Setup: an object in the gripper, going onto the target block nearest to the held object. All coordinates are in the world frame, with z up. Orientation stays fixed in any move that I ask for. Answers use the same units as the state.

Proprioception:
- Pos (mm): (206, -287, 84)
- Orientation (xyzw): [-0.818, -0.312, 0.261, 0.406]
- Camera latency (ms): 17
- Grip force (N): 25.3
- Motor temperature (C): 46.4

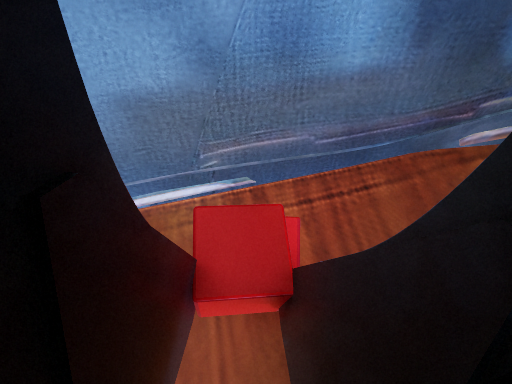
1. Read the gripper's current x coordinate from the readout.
206
